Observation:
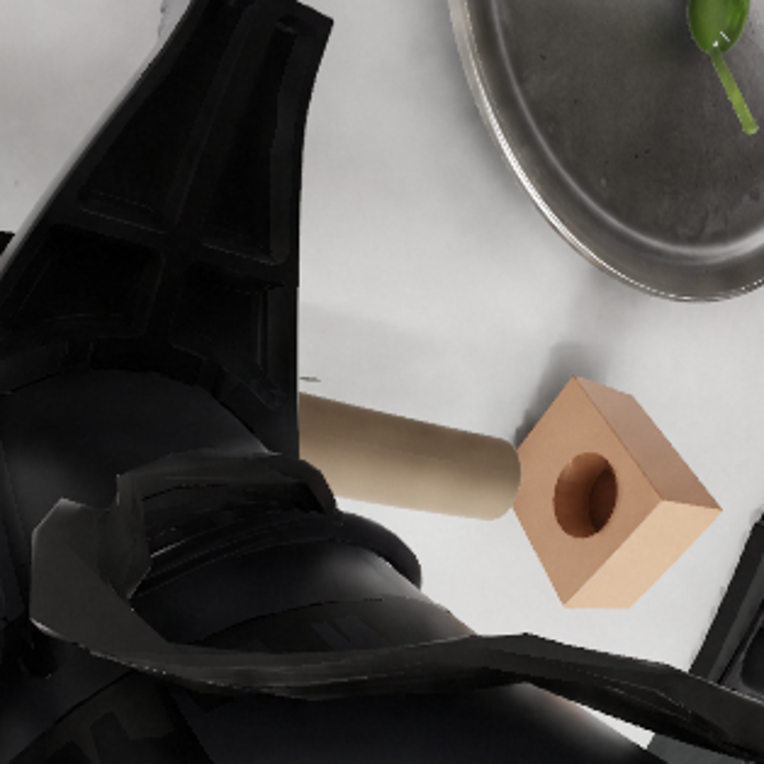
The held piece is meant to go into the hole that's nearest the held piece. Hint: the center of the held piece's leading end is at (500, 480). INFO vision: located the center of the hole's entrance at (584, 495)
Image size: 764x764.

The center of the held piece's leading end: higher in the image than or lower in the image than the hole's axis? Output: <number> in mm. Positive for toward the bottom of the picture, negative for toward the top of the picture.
0.5
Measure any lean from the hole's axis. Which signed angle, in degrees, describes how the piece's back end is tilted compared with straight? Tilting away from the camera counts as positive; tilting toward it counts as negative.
+5°
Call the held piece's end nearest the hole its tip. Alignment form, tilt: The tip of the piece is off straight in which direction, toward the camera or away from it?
The tip is off straight by 5° toward the camera.
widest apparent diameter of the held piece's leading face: 81 px
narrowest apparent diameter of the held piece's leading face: 45 px
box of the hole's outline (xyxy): [553, 452, 617, 538]
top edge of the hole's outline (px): (592, 452)
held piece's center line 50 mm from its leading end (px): (348, 452)
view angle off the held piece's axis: 57°
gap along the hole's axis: 33.3 mm
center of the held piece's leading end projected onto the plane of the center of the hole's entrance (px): (576, 495)
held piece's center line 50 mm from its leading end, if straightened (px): (356, 448)
